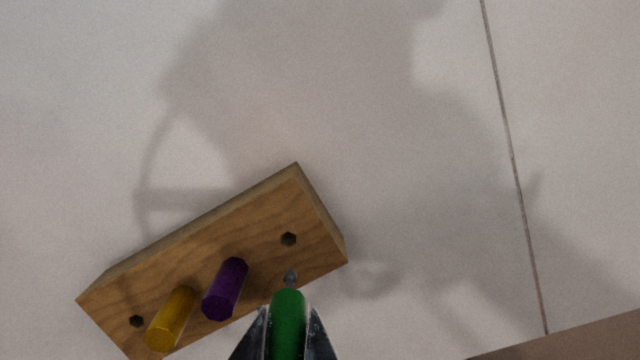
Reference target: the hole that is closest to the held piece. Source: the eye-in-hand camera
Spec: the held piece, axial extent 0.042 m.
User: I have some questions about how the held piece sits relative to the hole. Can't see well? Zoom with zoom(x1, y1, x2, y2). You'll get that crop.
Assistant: zoom(210, 200, 370, 360)
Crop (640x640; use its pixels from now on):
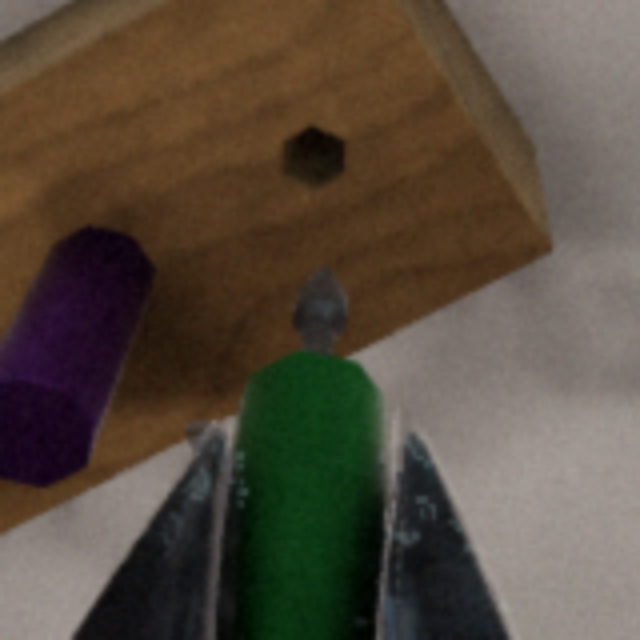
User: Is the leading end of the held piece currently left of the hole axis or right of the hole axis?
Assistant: right
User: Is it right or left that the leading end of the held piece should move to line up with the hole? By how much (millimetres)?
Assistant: 2.4 mm left
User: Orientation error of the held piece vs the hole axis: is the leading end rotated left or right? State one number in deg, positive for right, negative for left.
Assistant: -1
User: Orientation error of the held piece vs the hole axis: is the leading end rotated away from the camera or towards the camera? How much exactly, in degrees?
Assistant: 7° towards
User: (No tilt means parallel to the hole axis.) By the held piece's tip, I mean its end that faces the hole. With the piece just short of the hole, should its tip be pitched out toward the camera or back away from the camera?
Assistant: Back away from the camera
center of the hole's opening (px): [313, 158]
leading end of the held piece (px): [324, 273]
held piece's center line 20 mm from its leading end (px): [309, 445]
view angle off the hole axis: 27°
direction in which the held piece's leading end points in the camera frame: [-0.02, -0.42, 0.91]
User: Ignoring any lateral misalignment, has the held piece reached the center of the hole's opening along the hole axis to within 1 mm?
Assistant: no
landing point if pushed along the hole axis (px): [336, 163]
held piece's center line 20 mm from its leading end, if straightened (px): [307, 417]
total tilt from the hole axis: 7°
